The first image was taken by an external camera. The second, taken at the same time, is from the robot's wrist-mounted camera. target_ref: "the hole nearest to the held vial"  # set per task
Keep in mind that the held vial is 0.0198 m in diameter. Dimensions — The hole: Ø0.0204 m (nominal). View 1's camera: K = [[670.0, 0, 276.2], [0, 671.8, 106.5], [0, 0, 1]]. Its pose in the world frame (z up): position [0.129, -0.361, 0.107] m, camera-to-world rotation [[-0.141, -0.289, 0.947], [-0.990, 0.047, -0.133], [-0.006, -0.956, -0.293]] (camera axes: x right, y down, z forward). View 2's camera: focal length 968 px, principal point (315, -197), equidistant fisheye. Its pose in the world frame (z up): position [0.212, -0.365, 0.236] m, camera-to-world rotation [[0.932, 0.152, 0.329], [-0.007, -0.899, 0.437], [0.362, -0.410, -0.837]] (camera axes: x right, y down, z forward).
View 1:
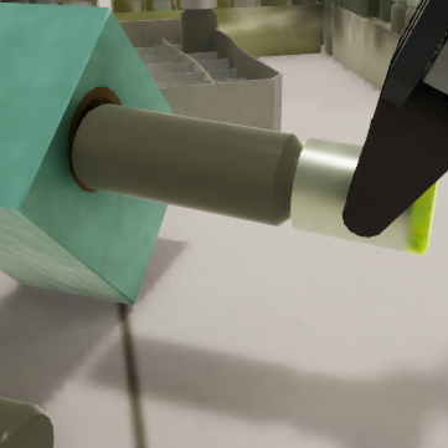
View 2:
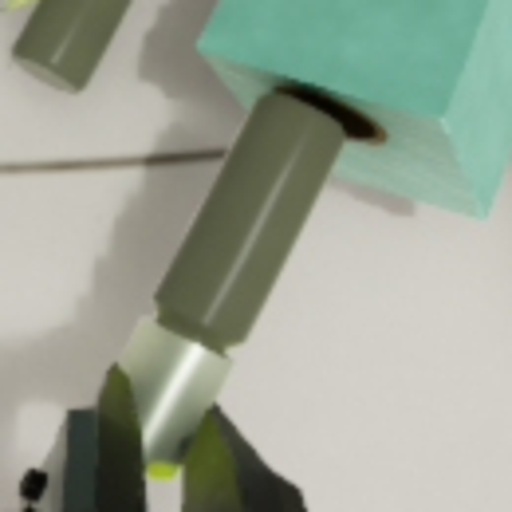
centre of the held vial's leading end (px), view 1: (94, 144)
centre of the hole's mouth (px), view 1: (98, 139)
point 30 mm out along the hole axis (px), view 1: (213, 152)
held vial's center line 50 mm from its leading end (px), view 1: (300, 182)
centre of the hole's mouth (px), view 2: (329, 115)
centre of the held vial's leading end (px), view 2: (304, 112)
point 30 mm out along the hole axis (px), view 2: (268, 248)
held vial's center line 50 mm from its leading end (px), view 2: (190, 335)
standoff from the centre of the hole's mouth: 2.2 mm
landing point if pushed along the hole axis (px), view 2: (308, 103)
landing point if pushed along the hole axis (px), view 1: (85, 144)

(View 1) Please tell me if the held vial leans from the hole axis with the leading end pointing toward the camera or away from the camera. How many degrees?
toward, 1°

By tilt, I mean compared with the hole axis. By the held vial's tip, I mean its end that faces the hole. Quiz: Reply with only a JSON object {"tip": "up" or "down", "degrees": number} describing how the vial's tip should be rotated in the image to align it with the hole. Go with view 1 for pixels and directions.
{"tip": "down", "degrees": 3}

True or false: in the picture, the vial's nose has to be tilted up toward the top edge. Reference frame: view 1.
False

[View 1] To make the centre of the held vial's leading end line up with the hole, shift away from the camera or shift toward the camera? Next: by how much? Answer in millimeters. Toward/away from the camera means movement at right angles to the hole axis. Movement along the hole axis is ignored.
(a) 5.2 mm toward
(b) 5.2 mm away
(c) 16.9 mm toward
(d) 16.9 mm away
b

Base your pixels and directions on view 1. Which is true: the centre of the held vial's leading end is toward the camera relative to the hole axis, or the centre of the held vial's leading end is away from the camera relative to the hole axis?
toward

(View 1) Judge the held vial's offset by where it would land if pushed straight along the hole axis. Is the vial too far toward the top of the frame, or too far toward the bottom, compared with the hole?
Too far toward the bottom

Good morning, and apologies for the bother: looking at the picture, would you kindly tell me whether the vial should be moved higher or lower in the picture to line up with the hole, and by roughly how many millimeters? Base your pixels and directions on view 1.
Higher, by 1.4 mm
